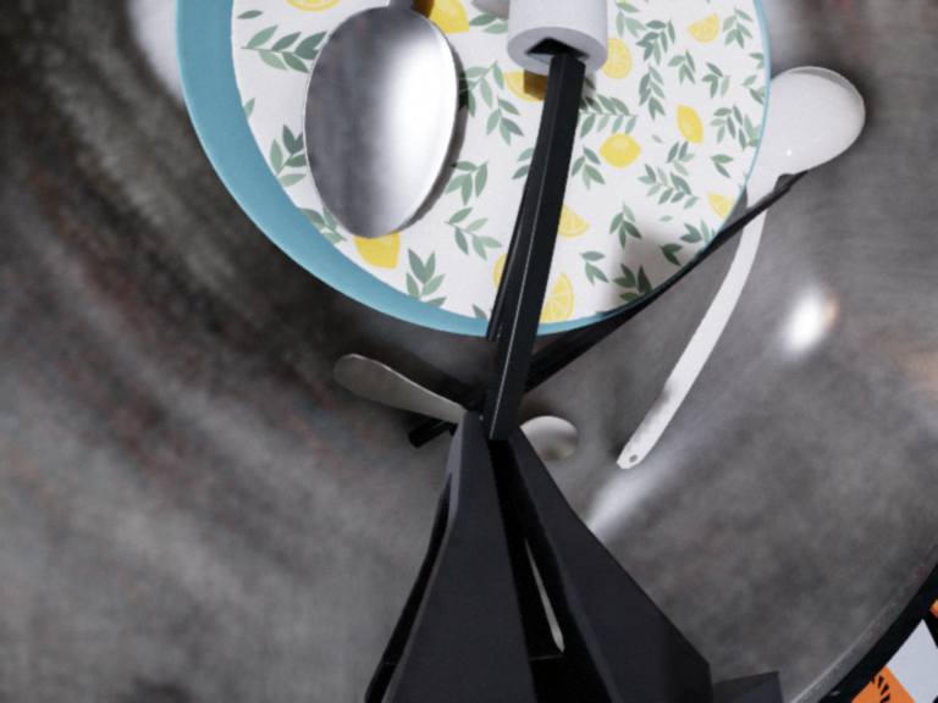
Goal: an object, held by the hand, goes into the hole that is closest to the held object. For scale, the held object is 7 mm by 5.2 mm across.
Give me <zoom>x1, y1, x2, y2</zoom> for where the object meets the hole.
<zoom>490, 0, 670, 180</zoom>
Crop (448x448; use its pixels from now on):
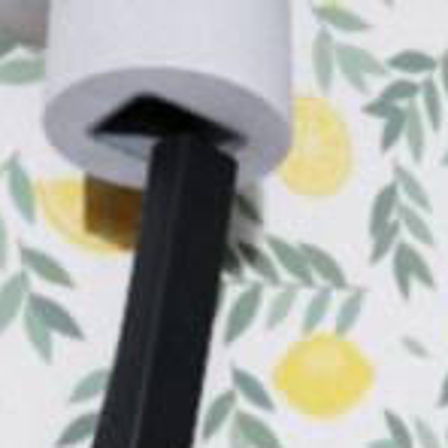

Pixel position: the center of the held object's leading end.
(196, 149)

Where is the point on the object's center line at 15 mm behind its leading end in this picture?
(173, 290)

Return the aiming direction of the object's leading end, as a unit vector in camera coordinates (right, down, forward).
[0.18, -0.96, -0.23]

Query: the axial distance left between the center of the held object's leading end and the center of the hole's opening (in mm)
1.3 mm

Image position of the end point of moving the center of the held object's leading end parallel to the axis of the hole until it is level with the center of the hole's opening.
(196, 137)

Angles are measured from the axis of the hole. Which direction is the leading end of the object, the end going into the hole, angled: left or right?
right

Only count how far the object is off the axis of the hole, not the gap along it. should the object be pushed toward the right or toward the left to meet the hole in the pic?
toward the left

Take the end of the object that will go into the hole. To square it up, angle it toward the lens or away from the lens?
Away from the lens

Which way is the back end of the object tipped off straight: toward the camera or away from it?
The back end is tipped away from the camera.

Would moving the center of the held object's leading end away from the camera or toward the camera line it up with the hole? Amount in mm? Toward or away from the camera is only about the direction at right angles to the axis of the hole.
Away, 0.1 mm
